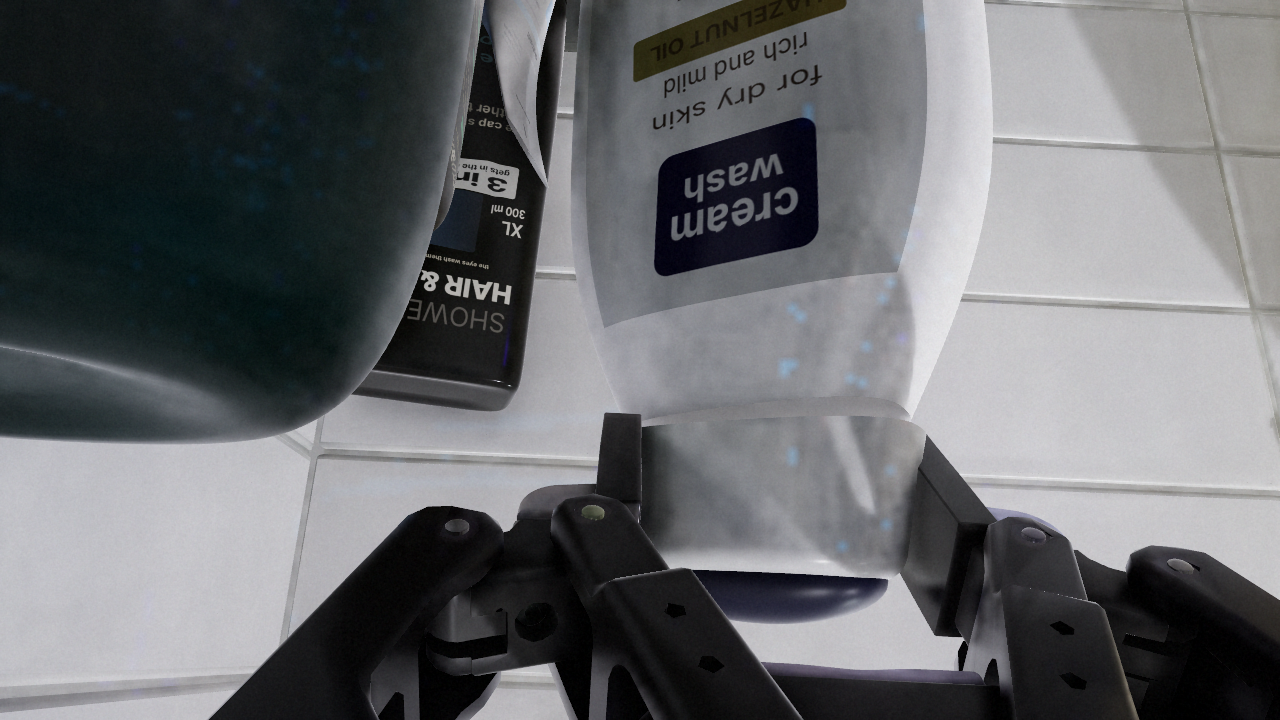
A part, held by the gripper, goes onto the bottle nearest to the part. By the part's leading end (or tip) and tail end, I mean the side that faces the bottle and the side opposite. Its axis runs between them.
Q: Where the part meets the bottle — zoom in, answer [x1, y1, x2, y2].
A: [510, 20, 1210, 720]
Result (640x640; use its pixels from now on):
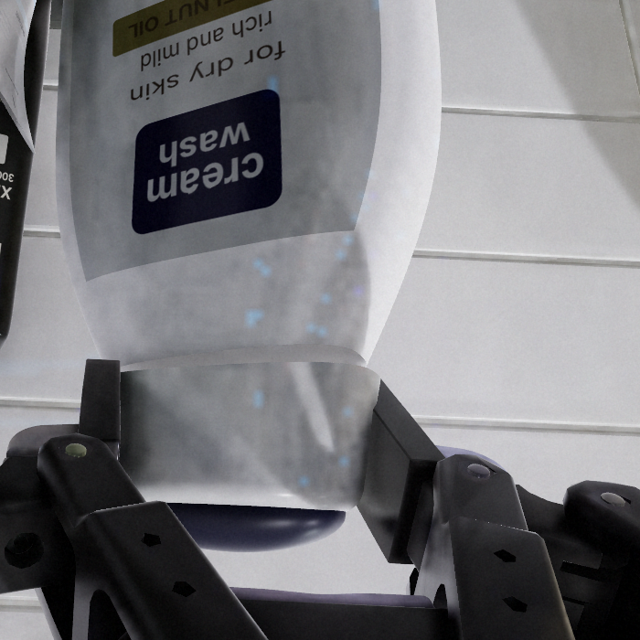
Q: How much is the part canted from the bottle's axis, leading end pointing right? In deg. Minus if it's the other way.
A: 1
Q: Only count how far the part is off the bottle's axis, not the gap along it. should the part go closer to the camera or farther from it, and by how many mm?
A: farther from the camera, 14.8 mm
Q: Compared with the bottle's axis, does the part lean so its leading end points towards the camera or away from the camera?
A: Towards
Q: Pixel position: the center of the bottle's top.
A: (231, 371)
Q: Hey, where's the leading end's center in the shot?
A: (232, 379)
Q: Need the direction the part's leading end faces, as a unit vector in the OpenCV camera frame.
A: [0.05, -0.97, 0.26]
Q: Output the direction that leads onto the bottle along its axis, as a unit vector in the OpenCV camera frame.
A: [0.04, -0.94, 0.34]
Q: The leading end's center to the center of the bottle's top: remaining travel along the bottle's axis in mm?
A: 5.9 mm
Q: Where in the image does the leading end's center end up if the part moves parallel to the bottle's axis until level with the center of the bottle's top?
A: (231, 353)
